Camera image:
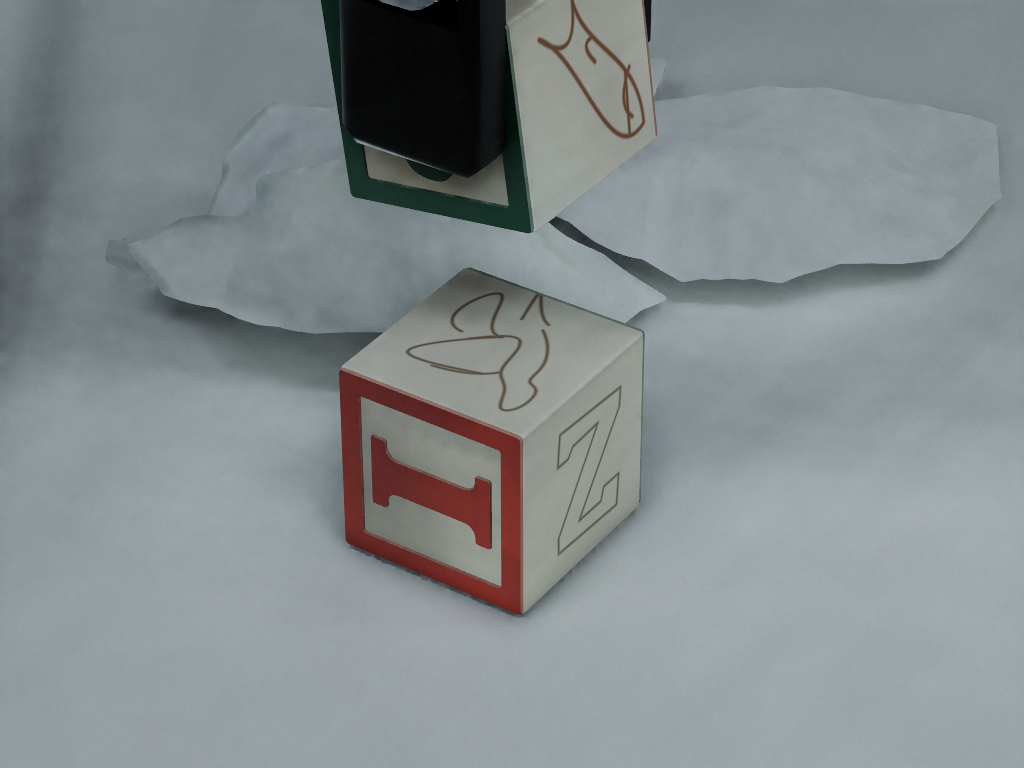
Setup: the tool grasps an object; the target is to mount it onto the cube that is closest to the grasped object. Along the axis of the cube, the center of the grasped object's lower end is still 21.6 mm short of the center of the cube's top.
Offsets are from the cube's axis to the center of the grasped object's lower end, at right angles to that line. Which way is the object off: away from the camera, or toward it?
away
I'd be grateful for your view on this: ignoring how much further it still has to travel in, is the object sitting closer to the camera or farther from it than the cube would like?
farther
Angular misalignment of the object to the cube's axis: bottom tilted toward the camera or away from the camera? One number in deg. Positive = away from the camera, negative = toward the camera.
-5
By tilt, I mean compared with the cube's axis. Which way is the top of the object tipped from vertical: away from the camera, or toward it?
away
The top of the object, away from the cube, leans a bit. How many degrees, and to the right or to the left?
6° to the left
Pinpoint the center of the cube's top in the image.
[492, 348]
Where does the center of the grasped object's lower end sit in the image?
[505, 167]
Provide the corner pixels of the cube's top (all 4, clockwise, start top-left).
[335, 367], [466, 263], [647, 329], [521, 439]
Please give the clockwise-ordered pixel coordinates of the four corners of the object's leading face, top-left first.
[349, 197], [479, 104], [659, 137], [533, 236]
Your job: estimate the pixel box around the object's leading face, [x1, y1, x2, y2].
[349, 104, 659, 236]
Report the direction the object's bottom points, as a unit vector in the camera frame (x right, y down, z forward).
[0.11, 0.86, 0.49]
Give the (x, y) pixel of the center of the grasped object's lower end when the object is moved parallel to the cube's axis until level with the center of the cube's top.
[506, 302]
